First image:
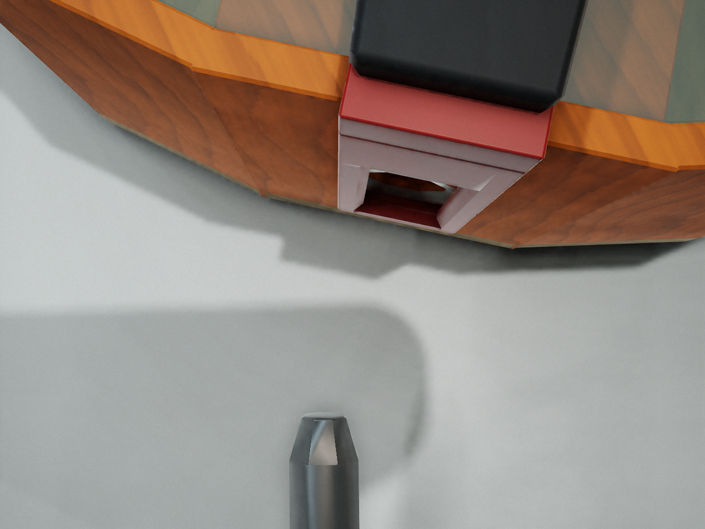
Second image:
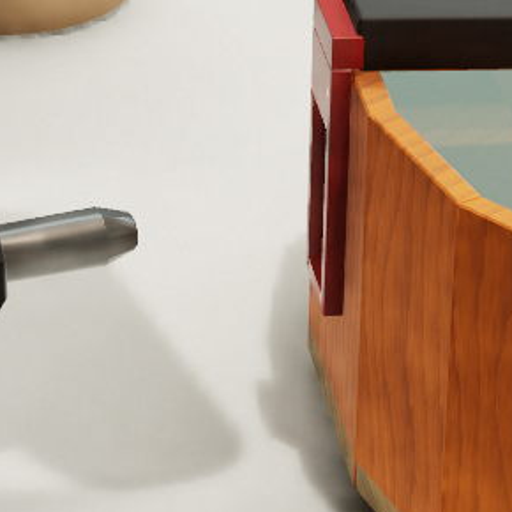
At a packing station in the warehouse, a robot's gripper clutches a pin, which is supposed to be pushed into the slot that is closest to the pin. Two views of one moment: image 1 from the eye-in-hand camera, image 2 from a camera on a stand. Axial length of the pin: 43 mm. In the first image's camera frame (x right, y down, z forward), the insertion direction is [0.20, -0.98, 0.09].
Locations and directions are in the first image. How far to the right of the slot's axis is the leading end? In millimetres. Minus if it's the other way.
-4.6
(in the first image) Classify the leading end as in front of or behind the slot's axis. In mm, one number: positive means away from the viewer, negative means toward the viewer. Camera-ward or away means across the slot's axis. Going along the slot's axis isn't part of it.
6.5
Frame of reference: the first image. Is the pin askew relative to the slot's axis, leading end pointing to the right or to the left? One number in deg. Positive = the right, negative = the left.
-12
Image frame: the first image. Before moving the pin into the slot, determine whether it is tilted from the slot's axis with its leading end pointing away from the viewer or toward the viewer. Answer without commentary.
Toward
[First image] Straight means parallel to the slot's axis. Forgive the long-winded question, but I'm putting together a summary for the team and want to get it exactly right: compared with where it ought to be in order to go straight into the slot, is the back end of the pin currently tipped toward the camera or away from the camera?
Away
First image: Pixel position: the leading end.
(323, 414)
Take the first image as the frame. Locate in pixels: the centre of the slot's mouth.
(406, 200)
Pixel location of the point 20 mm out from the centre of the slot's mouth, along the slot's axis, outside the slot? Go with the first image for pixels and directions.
(372, 377)
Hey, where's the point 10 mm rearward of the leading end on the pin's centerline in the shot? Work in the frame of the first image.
(324, 501)
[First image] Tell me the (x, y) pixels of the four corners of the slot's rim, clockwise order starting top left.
(365, 168), (470, 189), (436, 224), (358, 209)
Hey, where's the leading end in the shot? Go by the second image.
(133, 230)
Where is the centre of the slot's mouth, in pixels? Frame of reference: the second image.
(317, 192)
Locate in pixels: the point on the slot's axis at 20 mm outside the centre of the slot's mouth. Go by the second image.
(177, 200)
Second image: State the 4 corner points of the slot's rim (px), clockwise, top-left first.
(313, 98), (326, 130), (321, 286), (309, 252)
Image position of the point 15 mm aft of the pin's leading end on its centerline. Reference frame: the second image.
(32, 249)
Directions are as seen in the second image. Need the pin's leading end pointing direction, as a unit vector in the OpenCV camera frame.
[0.92, -0.19, 0.35]
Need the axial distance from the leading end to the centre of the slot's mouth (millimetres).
25.7 mm
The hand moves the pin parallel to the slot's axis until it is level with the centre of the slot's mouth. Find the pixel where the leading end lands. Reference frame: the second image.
(311, 220)
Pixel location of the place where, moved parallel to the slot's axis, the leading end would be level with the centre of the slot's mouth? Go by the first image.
(365, 203)
